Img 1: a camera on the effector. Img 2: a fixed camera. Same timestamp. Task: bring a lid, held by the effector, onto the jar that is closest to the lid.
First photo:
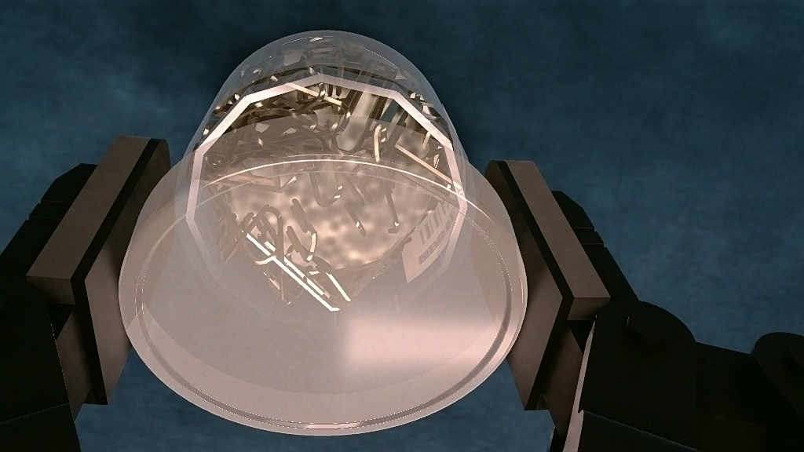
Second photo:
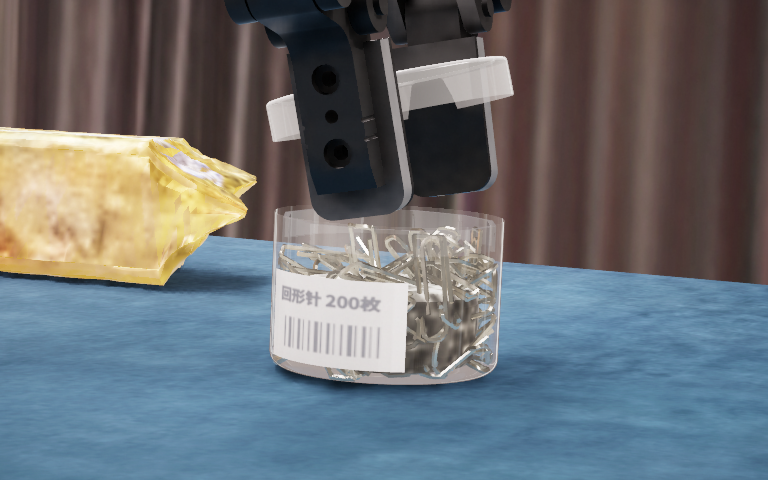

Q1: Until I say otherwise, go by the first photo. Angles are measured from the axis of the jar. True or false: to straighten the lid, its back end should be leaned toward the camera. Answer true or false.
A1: true
